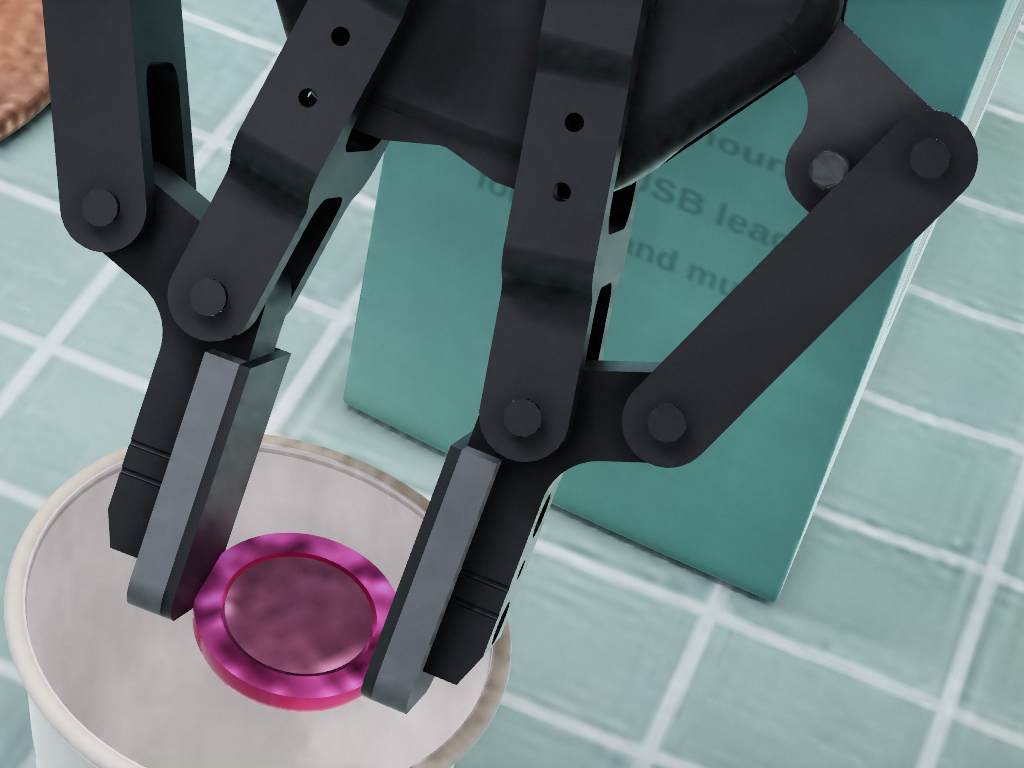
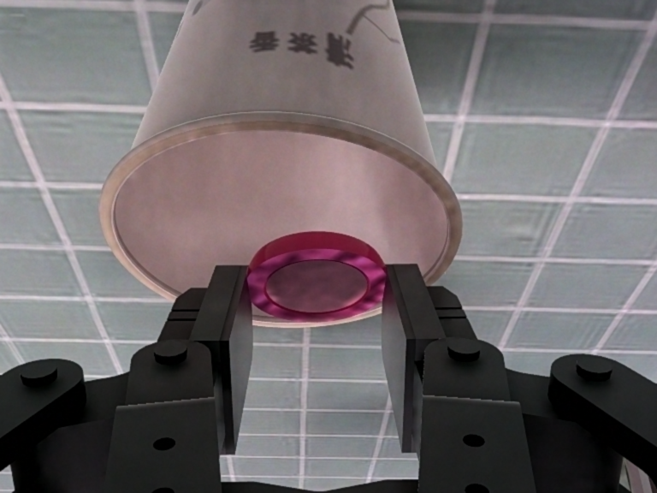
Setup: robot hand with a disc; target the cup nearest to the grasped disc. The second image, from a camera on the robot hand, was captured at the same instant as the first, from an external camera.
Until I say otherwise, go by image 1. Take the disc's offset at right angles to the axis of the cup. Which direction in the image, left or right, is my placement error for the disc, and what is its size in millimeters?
Right, 5.2 mm

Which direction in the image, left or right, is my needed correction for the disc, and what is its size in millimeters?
Left, 5.2 mm

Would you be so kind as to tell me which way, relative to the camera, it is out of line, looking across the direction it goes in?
Toward the camera

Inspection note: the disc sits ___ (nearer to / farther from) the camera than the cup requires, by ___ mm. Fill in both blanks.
Nearer to, 7.2 mm
